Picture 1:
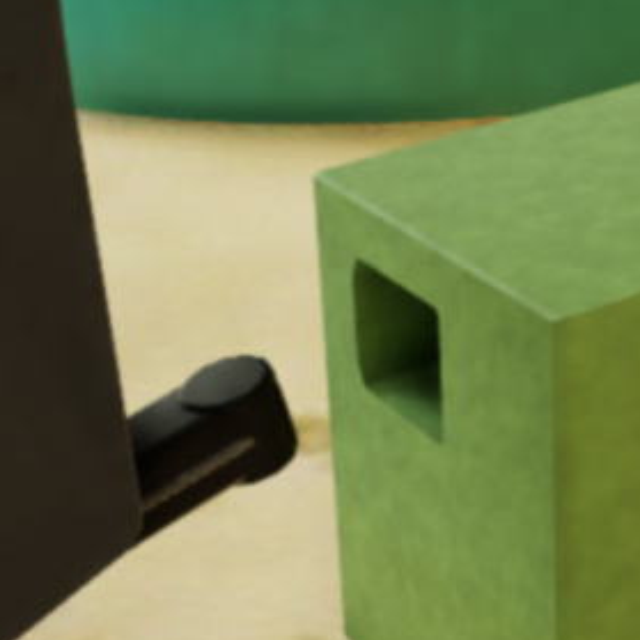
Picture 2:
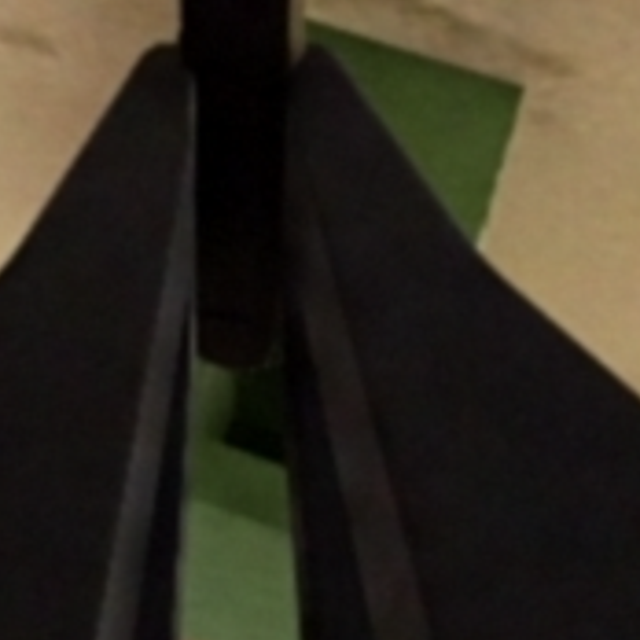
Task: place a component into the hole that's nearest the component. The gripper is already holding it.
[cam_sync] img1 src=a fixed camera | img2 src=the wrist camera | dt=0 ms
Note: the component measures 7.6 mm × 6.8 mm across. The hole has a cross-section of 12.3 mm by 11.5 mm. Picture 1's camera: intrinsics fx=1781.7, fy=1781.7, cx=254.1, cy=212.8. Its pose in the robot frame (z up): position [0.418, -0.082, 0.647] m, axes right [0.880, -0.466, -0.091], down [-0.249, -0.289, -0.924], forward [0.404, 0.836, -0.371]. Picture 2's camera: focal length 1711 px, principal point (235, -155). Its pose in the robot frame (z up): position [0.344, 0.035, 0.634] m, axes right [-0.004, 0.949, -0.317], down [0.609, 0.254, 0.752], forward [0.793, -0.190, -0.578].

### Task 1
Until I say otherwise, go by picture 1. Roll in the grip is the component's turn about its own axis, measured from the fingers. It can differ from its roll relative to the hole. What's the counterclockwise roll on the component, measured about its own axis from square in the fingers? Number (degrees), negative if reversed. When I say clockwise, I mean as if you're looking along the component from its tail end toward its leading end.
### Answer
-15
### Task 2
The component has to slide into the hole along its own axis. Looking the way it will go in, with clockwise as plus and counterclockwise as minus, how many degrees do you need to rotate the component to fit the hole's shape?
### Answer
+6°
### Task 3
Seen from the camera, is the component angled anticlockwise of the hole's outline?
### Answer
Yes
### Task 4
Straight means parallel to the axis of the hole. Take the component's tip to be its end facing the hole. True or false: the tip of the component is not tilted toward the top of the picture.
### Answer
False
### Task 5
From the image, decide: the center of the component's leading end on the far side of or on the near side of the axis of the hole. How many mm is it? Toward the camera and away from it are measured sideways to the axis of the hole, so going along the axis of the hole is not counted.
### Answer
3 mm to the near side
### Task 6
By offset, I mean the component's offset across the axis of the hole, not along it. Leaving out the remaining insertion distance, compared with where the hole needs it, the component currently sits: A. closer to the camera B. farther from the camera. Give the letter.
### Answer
A
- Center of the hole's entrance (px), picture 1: (396, 348)
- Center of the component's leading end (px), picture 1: (275, 393)
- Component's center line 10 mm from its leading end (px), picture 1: (160, 463)
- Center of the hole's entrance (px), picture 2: (280, 389)
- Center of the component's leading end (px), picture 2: (243, 335)
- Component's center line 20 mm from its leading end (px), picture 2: (243, 164)
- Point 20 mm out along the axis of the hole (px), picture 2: (287, 289)
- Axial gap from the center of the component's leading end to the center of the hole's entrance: 12 mm
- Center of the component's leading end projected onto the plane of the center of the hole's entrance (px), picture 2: (242, 392)
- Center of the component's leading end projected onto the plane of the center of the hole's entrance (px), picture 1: (415, 347)
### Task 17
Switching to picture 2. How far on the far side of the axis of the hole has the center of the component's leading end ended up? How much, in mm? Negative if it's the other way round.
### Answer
0
